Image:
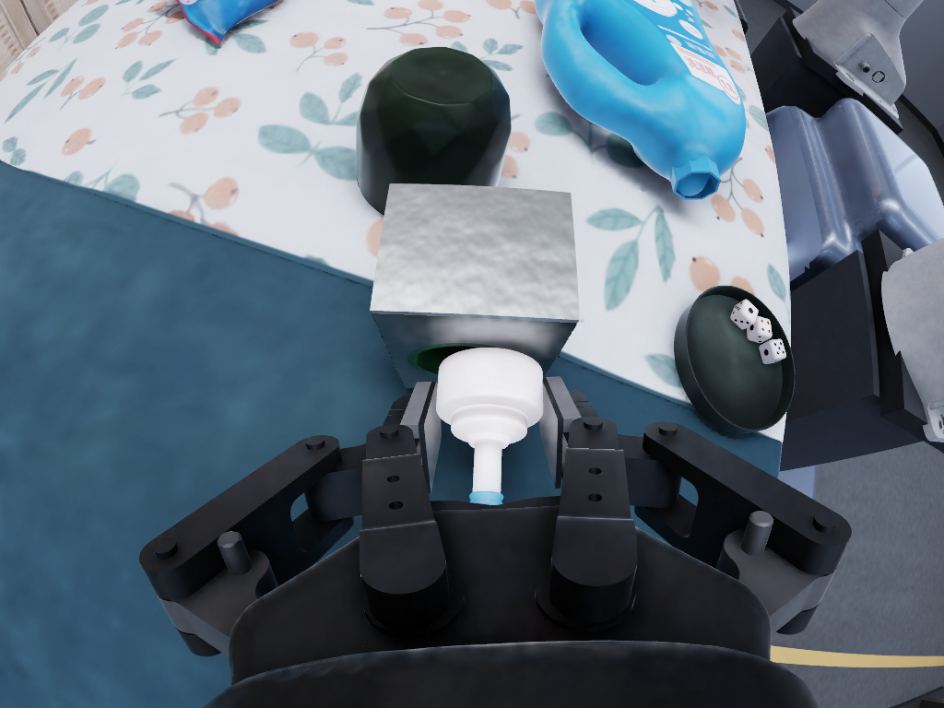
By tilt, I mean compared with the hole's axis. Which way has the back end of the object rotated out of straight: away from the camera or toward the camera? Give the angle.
Toward the camera, 11°
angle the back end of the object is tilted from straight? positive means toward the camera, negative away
+11°
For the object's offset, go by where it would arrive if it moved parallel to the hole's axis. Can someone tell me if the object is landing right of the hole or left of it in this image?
It's landing right of it.
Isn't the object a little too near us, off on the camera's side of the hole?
Yes
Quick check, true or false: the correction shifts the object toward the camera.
False
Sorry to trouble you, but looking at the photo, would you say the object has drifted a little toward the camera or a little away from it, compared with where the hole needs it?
toward
